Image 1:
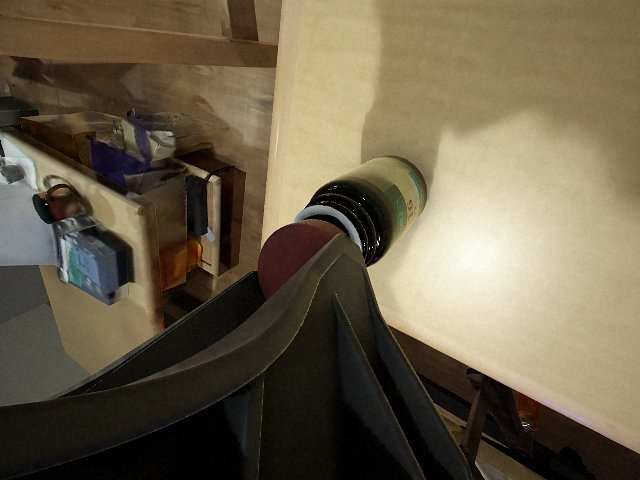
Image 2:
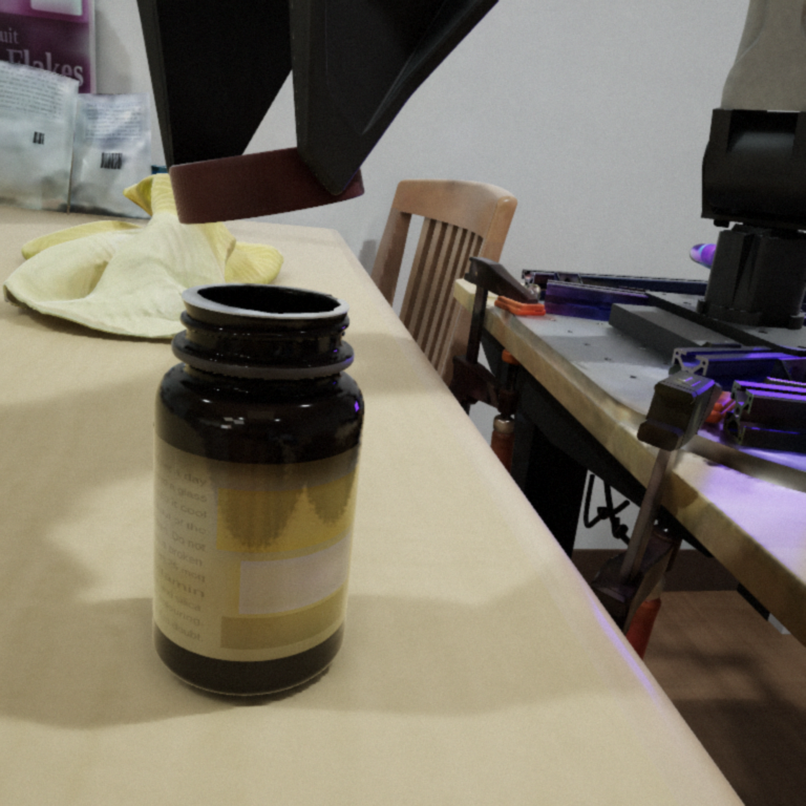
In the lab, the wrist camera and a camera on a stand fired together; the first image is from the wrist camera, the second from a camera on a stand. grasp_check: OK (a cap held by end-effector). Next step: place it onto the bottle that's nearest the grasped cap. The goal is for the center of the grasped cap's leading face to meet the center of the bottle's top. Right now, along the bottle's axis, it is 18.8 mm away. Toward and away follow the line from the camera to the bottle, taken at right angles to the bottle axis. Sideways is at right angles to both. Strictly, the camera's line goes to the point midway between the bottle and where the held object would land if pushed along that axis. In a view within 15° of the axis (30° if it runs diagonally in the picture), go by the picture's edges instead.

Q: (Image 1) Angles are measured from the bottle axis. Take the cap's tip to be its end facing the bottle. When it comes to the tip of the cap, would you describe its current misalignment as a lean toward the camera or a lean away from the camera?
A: Away

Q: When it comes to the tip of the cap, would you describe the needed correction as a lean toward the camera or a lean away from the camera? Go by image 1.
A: Toward

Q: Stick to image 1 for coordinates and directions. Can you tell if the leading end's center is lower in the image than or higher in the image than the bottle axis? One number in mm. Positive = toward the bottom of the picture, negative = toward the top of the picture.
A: 5.9

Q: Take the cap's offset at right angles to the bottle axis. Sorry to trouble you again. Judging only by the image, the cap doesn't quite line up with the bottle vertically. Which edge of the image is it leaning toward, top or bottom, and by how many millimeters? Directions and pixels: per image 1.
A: Bottom, 5.9 mm

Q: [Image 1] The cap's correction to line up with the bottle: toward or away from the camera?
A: Away

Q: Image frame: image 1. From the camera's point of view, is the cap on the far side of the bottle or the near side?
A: The near side

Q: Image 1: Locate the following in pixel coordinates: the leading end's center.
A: [315, 270]

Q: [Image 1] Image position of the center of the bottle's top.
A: [324, 244]

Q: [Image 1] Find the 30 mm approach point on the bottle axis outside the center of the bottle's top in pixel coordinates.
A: [284, 275]

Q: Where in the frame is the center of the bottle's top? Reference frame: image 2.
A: [267, 297]

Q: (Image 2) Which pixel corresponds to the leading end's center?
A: [273, 207]

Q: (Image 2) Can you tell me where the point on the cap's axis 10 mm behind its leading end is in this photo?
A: [264, 159]

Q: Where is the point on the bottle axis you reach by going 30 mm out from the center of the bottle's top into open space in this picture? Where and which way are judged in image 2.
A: [274, 153]

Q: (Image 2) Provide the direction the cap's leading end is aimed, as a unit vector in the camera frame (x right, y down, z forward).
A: [0.14, 0.93, 0.34]

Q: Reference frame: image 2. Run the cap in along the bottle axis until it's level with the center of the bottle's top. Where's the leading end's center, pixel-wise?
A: [269, 292]

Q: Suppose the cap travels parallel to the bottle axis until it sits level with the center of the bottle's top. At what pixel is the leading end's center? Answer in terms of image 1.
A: [337, 250]

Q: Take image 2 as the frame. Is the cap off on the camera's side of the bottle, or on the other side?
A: the other side

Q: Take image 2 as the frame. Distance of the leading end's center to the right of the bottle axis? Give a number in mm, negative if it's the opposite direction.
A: 0.3

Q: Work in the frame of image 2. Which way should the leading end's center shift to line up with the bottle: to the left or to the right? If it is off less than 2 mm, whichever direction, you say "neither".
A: neither
